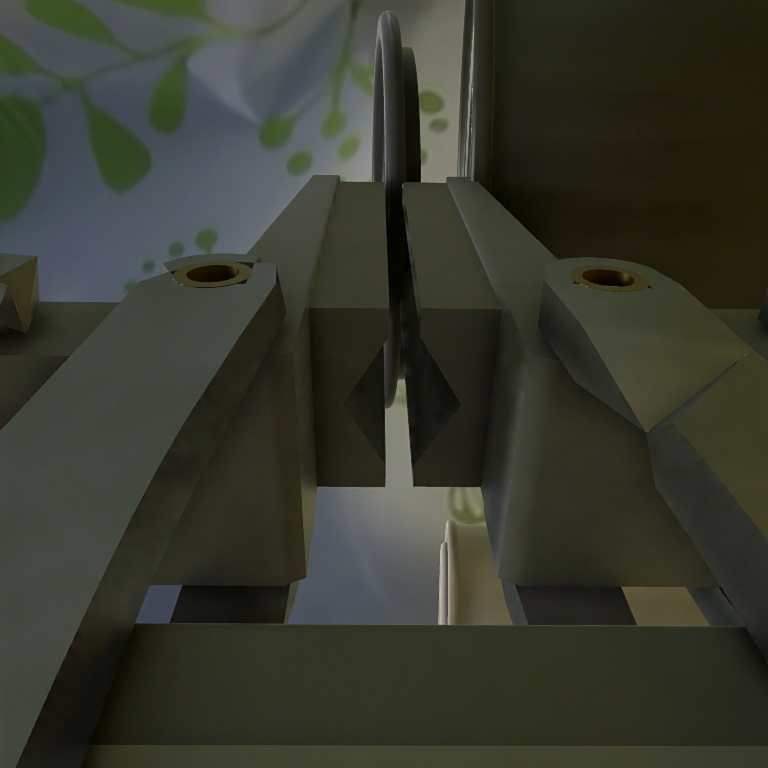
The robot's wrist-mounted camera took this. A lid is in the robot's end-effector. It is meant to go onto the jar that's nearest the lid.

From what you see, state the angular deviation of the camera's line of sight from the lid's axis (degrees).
85
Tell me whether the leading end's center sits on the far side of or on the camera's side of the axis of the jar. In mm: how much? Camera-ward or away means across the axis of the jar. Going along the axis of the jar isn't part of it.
Can't tell exactly from this view: probably between 13 mm to the camera's side and 14 mm to the far side. A closer look or another angle would help.
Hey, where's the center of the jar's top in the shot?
(461, 194)
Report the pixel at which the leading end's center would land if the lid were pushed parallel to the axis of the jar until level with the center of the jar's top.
(461, 223)
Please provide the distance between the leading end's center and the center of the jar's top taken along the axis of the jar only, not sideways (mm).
13
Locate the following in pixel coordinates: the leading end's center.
(404, 222)
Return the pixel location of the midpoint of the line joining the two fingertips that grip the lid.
(392, 246)
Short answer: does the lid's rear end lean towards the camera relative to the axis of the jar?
Yes
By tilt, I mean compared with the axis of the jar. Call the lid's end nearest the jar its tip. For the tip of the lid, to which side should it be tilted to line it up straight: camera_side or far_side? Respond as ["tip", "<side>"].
["tip", "camera_side"]
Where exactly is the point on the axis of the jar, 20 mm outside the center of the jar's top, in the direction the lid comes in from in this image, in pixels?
(378, 194)
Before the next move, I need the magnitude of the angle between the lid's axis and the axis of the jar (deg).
8
